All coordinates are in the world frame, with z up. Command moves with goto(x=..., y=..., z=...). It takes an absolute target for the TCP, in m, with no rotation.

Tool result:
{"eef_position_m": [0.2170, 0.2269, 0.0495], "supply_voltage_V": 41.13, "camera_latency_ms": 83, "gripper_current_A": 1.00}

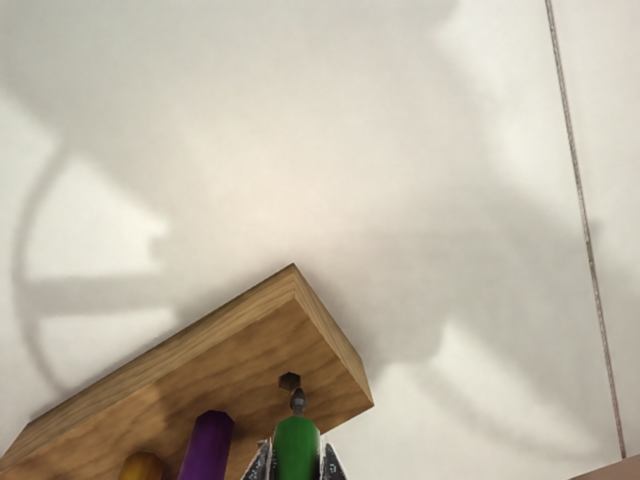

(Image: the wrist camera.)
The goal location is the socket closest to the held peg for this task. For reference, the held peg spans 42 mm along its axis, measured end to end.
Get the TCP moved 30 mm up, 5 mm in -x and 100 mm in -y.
goto(x=0.2120, y=0.1269, z=0.0795)
